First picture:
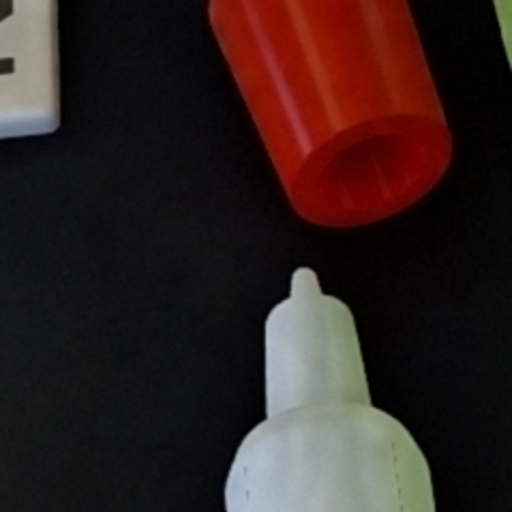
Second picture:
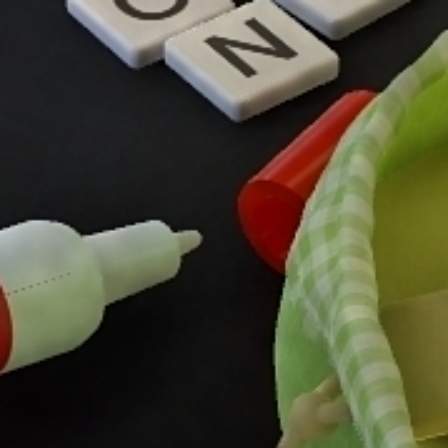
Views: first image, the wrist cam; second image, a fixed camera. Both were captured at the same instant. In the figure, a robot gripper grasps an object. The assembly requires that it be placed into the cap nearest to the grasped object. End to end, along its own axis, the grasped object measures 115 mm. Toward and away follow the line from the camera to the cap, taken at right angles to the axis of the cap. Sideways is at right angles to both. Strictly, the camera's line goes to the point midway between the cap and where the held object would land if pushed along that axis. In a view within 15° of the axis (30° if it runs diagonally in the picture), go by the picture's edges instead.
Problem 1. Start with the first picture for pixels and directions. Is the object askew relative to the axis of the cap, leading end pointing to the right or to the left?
right
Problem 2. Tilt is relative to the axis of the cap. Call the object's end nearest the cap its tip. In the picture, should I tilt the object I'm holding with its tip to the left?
Yes
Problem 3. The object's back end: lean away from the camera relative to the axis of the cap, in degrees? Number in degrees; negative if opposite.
-13
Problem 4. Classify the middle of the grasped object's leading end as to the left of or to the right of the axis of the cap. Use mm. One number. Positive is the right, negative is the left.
-9
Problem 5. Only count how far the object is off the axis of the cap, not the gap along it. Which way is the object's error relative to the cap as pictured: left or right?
Left
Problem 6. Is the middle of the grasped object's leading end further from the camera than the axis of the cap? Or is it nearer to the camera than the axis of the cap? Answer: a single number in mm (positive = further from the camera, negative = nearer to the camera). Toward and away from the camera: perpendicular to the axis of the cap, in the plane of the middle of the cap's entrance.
0
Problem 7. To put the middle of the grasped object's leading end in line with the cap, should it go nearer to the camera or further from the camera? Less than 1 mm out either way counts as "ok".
ok
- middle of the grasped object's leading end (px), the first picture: (303, 274)
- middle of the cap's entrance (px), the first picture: (372, 173)
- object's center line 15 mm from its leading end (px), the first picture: (317, 397)
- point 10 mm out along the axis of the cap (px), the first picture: (406, 260)
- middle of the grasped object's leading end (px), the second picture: (197, 237)
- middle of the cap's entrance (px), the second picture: (284, 230)
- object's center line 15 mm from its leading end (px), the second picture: (110, 265)
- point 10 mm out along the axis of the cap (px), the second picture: (236, 269)
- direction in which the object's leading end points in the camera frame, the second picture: [0.82, -0.24, 0.52]
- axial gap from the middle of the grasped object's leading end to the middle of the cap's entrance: 7 mm
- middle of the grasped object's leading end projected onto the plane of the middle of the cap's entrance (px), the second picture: (231, 211)
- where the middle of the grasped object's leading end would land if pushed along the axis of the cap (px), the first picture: (281, 212)
